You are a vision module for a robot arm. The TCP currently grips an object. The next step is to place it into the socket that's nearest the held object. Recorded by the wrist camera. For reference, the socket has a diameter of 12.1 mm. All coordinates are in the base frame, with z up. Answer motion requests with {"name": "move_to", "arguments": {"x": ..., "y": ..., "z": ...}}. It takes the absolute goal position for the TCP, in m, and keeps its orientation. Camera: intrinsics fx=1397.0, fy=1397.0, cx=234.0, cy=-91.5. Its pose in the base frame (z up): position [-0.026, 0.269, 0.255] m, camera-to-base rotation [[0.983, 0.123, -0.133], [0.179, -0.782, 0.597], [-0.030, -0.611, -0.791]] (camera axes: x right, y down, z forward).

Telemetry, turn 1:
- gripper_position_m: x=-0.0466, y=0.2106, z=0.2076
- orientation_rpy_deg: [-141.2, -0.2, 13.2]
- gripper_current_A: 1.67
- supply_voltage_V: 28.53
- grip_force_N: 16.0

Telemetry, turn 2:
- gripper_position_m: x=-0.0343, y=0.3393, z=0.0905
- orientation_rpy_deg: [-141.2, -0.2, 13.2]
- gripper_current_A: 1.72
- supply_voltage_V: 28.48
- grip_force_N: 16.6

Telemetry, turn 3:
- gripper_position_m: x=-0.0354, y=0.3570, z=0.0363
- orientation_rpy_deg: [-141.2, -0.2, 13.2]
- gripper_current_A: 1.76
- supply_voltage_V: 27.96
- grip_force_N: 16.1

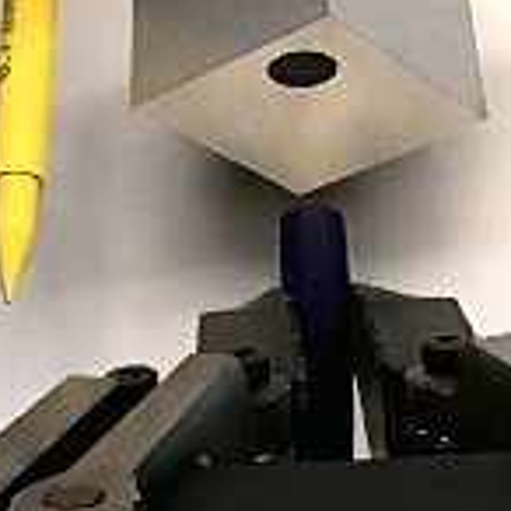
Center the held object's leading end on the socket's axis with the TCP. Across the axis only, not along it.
{"name": "move_to", "arguments": {"x": -0.0352, "y": 0.3570, "z": 0.0394}}
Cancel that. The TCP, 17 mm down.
{"name": "move_to", "arguments": {"x": -0.0354, "y": 0.3570, "z": 0.0193}}
